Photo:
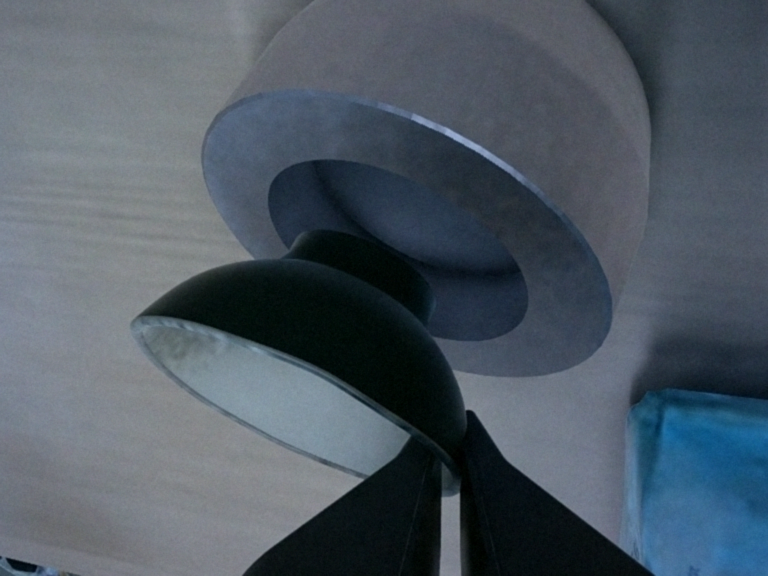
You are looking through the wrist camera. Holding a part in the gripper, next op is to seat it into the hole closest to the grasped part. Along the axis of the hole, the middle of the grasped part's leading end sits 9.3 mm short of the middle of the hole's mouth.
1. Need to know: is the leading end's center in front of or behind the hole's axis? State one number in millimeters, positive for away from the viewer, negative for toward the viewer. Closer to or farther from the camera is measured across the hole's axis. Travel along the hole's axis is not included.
-4.6

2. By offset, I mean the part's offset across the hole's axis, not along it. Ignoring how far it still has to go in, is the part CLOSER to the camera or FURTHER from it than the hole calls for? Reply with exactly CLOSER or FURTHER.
CLOSER

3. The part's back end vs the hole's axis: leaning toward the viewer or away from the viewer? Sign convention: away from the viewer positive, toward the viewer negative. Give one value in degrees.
3

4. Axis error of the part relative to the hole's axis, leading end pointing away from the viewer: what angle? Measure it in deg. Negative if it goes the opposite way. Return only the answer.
-3

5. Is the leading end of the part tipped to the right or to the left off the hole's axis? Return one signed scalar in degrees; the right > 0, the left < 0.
-2

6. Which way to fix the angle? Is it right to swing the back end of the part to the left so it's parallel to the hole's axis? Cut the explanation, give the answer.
yes
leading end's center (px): (364, 276)
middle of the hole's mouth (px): (392, 260)
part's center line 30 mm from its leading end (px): (303, 397)
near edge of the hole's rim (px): (432, 189)
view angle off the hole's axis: 61°
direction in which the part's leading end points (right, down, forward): [0.40, -0.83, 0.39]
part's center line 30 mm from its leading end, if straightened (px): (300, 393)
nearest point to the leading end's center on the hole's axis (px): (375, 292)
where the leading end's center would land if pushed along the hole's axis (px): (381, 243)
